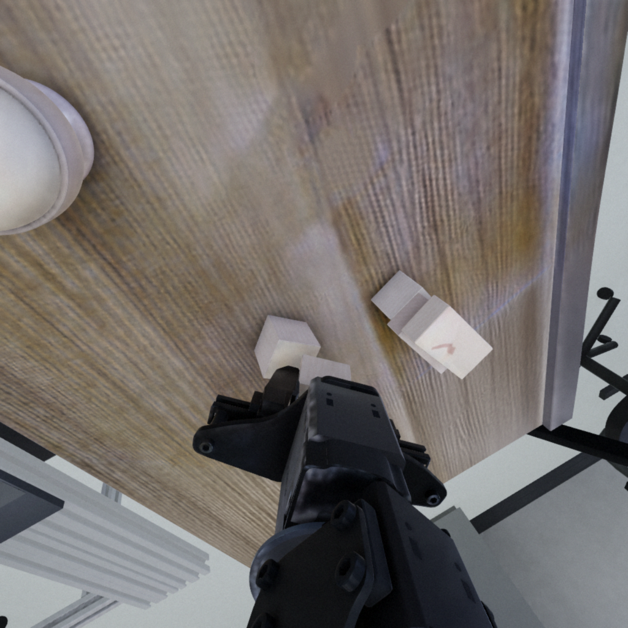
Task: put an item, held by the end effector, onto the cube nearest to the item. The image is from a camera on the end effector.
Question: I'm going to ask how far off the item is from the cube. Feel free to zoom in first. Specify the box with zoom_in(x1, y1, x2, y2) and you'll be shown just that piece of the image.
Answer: zoom_in(190, 300, 380, 490)
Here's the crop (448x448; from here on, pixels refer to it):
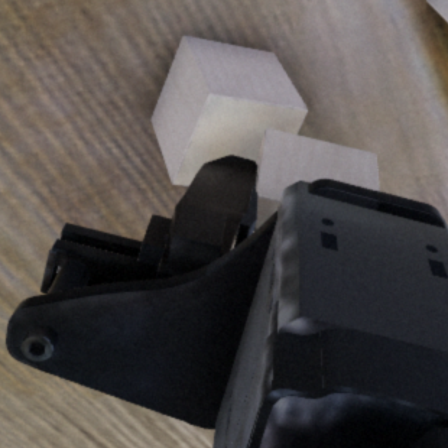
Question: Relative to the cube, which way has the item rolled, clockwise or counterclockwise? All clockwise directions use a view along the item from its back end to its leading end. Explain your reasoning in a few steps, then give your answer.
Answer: Across its leading end, its midline runs from (253, 171) to (361, 196)
Matched to the cube, that would run from (256, 164) to (358, 203)
So it's rolled about 9° counterclockwise
=> Counterclockwise
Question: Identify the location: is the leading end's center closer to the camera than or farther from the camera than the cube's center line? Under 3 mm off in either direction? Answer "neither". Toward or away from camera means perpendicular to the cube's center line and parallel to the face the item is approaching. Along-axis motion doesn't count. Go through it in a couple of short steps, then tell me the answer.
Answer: Leading end at (307, 184), cube at (241, 147)
Gap along the axis ≈ 14.8 mm
Pushed straight on, it lands at (289, 149)
Its miss has a component of 22.9 px farther from the camera
Scale that way ≈ 2.74 px/mm
Offset = 22.9 / 2.74 = 8.4 mm
=> Farther
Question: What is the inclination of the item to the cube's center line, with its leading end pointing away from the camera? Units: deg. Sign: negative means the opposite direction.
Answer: +13
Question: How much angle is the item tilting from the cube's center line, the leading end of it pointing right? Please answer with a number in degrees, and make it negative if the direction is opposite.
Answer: +19
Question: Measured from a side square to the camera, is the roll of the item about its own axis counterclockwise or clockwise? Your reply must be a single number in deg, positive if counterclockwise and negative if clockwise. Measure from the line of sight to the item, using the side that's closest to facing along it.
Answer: -11
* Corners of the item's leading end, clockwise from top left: (266, 125), (377, 152), (346, 238), (241, 214)
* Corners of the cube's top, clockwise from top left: (209, 93), (310, 109), (269, 196), (170, 186)
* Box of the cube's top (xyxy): [170, 93, 310, 196]
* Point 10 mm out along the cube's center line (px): (251, 171)
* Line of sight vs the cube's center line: 42°
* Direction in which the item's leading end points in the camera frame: [0.06, -0.44, 0.90]
